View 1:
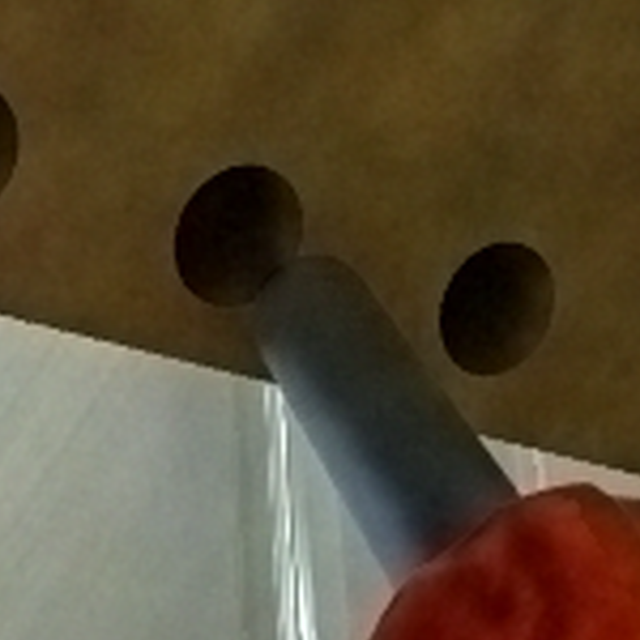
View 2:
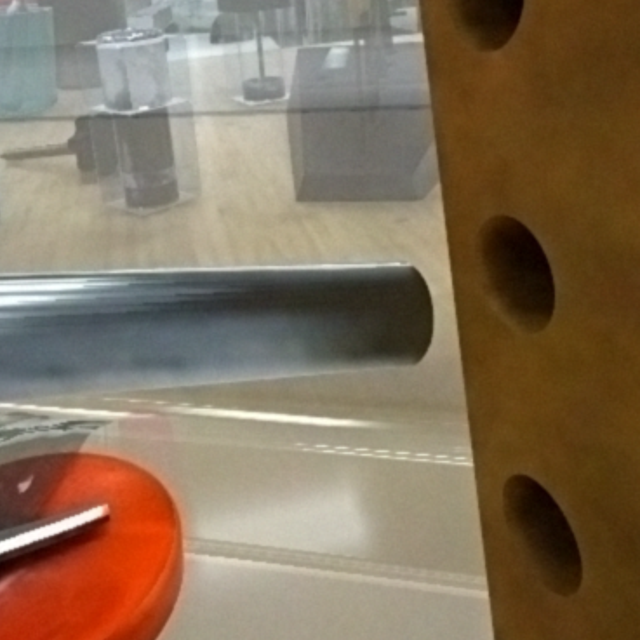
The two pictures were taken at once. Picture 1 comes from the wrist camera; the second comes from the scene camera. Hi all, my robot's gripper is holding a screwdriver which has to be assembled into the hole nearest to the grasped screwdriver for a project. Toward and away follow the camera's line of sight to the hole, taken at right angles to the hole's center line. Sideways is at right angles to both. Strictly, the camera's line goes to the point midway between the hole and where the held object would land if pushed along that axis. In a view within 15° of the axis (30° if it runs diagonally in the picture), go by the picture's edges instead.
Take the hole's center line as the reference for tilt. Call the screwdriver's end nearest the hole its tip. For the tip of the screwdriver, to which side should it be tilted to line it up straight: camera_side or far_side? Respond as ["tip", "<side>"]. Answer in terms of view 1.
["tip", "camera_side"]
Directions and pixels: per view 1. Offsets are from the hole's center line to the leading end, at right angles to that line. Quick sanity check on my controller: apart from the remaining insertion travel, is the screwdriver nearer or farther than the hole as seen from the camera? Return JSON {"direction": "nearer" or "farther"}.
{"direction": "farther"}
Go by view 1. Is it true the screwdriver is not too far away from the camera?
No
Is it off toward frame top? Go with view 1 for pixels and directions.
No
